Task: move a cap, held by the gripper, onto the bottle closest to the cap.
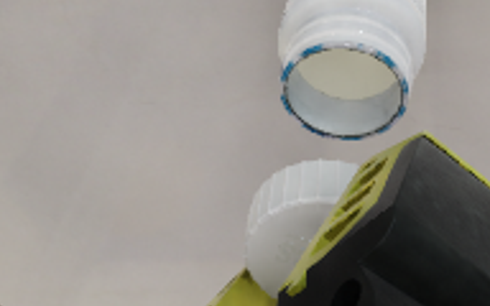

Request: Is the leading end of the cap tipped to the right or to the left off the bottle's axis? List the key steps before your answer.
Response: Leading end at [326, 220]
10 mm back along its center line: [325, 247]
If it were straight, that would be at [322, 251]
The difference has a component of 2.8 px to the right
At about 3.89 px/mm, that's 2.8 / 3.89 = 0.7 mm
Its tail end leans asin(0.7 / 10) = 4° that way, so its leading end points to the left
Answer: left
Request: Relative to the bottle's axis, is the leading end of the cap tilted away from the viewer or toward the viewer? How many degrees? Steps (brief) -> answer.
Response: If it were straight, the cap would be seen about 54° from end-on
It's seen about 43° from end-on
Its tail end leans 54 - 43 = 11° toward the viewer, so its leading end points away from the viewer
Answer: away, 11°
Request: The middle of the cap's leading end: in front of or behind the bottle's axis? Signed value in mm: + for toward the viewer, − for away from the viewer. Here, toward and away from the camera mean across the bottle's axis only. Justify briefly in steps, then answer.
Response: Leading end at [326, 220], bottle at [342, 96]
Gap along the axis ≈ 26.9 mm
Pushed straight on, it lands at [337, 149]
Its miss has a component of 53.0 px away from the viewer
Scale that way ≈ 2.49 px/mm
Offset = 53.0 / 2.49 = 21.3 mm
Answer: -21.3
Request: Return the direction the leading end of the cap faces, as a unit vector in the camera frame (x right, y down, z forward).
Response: [0.10, -0.59, 0.80]
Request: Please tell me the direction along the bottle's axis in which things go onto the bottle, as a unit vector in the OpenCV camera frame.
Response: [0.18, -0.73, 0.66]
